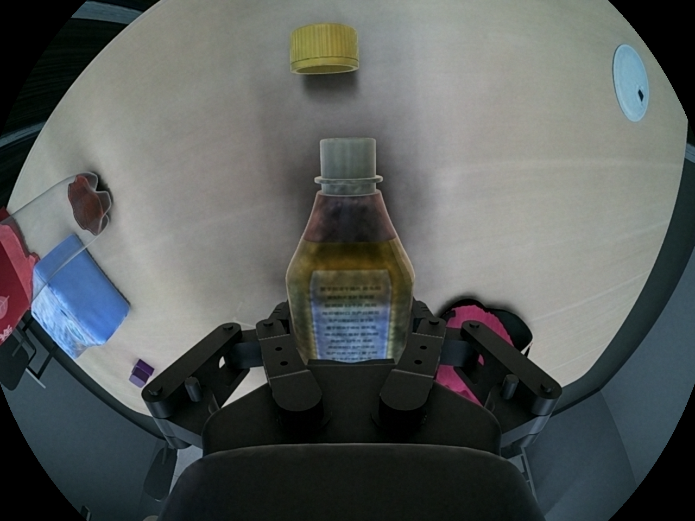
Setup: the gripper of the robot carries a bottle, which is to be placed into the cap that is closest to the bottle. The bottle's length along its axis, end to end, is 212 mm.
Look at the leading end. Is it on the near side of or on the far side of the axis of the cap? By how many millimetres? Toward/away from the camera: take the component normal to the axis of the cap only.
Can't tell exactly from this view: probably between 5 mm to the near side and 8 mm to the far side. I'd look again from closer, or from another side.
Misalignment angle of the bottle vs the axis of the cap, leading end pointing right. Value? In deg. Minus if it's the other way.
+1
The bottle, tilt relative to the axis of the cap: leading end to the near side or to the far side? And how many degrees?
Far side, 11°
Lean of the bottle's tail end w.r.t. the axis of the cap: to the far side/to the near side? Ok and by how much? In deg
Near side, 11°
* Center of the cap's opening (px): (324, 69)
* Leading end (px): (347, 139)
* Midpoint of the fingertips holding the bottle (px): (351, 310)
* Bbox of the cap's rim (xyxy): [296, 64, 353, 73]
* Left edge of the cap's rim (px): (296, 71)
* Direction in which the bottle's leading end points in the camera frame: [-0.02, -0.91, -0.41]
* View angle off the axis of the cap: 81°
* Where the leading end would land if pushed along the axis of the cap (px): (345, 67)
